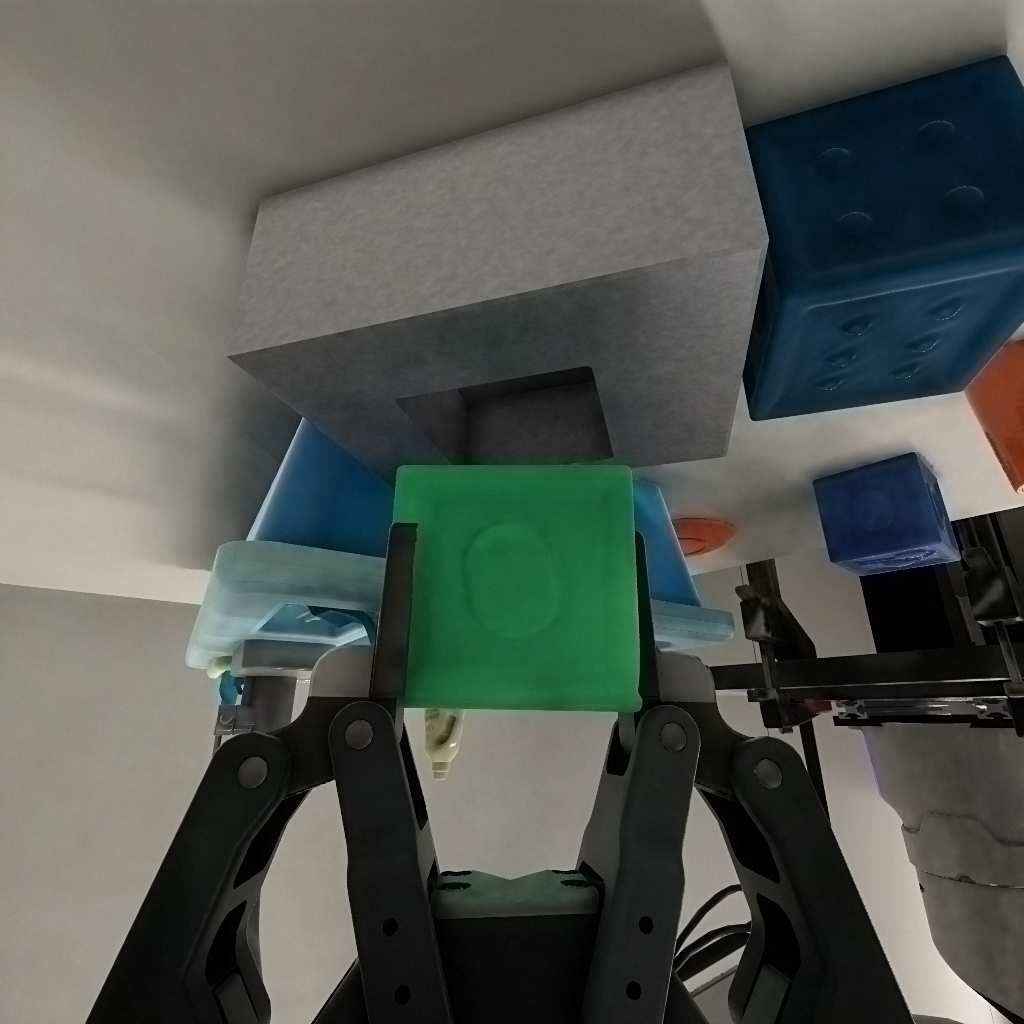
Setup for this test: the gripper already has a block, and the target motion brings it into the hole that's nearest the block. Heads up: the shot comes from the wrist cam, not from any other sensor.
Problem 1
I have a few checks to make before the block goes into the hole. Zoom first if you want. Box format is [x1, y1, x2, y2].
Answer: [130, 270, 680, 820]
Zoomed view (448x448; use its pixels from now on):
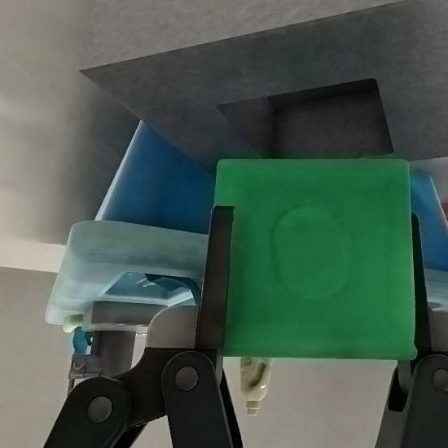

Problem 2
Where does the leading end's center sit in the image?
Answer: (315, 186)

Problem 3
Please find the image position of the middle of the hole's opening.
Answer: (313, 131)

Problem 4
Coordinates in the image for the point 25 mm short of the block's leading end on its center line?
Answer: (314, 259)

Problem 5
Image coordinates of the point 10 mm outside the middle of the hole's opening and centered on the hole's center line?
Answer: (314, 155)

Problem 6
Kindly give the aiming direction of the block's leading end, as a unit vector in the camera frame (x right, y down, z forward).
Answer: [0.02, -0.96, 0.28]

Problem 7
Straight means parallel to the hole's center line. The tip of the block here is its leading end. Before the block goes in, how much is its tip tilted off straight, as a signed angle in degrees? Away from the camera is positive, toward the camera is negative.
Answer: -4°

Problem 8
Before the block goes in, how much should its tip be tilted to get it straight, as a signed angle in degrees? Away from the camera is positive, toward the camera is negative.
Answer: +4°

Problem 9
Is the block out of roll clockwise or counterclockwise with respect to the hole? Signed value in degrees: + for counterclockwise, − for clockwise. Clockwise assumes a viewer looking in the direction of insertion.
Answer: -14

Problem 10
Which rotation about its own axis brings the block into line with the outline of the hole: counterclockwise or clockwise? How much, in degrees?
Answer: 14° counterclockwise

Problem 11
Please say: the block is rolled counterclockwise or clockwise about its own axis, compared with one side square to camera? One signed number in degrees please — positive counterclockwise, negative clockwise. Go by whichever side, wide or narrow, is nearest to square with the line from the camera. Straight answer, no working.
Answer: 2

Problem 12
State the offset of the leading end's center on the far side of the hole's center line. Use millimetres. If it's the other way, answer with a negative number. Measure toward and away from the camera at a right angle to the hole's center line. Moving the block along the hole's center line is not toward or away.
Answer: -8.8

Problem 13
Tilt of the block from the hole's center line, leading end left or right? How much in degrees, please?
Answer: 1° right

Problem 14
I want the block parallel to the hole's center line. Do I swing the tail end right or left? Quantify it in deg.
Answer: 1° right

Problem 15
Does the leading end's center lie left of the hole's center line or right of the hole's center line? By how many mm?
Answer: 0.3 mm right
